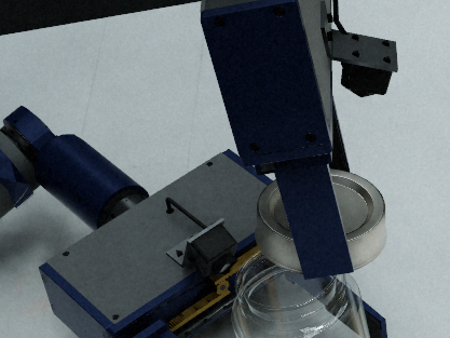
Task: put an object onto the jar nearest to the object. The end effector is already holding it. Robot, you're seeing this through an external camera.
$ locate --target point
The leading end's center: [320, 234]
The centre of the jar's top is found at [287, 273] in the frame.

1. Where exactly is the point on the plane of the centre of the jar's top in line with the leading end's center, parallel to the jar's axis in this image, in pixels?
[325, 255]
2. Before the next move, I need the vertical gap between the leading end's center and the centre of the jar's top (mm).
15.7
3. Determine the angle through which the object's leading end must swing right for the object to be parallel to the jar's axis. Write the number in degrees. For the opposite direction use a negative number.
11
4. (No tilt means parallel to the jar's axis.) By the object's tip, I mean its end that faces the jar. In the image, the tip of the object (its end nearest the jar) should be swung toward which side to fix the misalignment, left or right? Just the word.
right
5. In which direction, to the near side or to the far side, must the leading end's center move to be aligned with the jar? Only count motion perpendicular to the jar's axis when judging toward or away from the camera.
Near side
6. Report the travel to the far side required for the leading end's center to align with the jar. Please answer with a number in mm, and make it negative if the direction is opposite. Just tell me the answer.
-7.1
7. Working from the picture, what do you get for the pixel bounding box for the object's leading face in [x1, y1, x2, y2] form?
[255, 194, 386, 276]
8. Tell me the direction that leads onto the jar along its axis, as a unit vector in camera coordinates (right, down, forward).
[0.19, 0.79, 0.59]
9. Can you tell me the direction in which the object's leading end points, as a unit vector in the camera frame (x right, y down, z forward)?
[0.00, 0.79, 0.61]
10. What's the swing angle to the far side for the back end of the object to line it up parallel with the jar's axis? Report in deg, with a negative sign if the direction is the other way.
2
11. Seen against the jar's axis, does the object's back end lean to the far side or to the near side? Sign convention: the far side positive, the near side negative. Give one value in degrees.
-2
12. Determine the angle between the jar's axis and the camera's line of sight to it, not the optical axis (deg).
52
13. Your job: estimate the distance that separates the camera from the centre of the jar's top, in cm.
80.9 cm
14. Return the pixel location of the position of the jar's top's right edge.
[340, 260]
